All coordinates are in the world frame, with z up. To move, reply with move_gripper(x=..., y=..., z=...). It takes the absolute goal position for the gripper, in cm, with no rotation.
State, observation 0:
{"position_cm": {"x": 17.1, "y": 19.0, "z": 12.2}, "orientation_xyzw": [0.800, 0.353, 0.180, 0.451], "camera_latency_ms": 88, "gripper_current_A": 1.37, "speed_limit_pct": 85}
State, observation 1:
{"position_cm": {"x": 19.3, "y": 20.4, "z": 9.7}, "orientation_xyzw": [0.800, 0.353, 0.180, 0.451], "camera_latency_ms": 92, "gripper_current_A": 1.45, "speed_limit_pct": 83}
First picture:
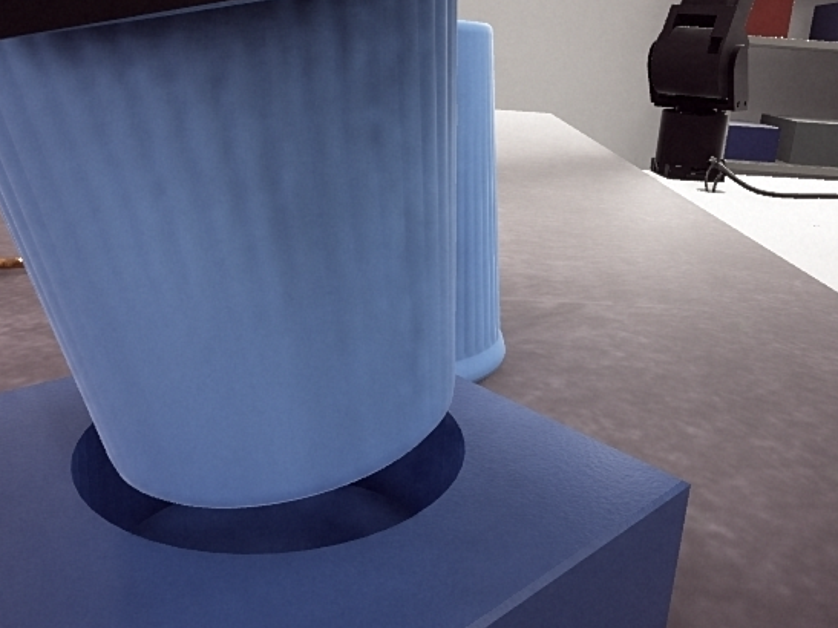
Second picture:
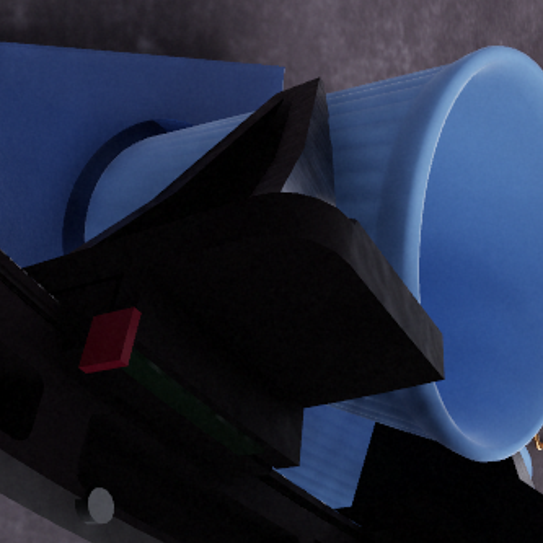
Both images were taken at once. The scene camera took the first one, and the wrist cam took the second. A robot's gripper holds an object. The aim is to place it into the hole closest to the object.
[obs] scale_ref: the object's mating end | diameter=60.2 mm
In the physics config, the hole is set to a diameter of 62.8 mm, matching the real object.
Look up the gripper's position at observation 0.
{"x": 17.1, "y": 19.0, "z": 12.2}
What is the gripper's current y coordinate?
20.4 cm
